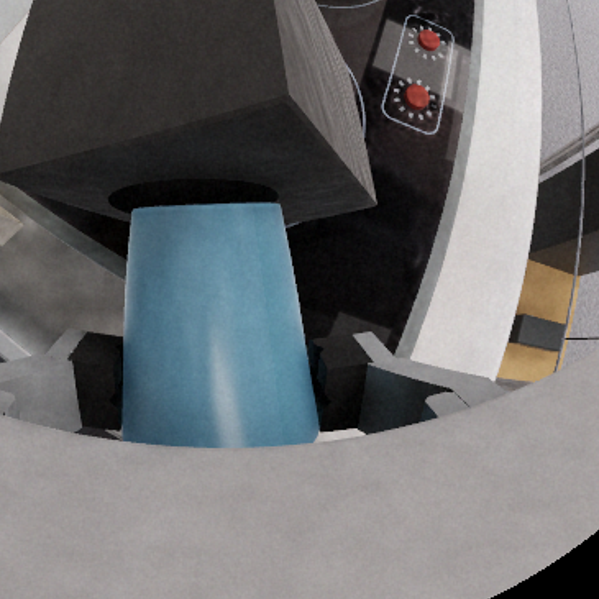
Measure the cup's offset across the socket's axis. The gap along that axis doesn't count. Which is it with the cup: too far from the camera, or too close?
Too close to the camera, 9 mm.
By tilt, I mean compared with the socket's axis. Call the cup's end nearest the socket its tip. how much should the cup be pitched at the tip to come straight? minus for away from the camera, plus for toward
-10°
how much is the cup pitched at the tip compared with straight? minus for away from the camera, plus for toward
+10°
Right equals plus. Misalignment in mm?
3 mm
